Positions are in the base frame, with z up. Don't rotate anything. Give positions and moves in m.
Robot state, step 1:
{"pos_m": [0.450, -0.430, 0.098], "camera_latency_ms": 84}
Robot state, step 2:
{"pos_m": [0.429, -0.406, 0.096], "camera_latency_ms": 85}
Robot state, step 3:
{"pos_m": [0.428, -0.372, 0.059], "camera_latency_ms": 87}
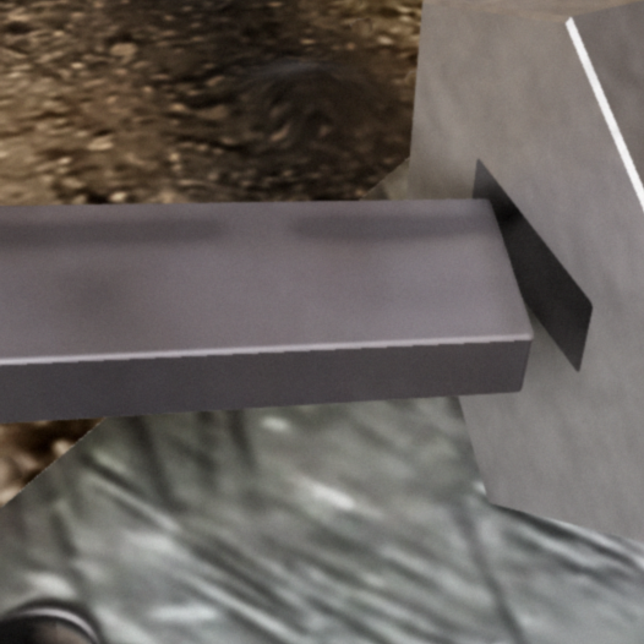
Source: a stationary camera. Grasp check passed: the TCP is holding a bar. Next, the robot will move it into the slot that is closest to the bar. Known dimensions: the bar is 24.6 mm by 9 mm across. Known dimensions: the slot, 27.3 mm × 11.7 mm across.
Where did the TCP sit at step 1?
[0.450, -0.430, 0.098]
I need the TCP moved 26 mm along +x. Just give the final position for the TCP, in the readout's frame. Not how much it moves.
[0.454, -0.372, 0.059]
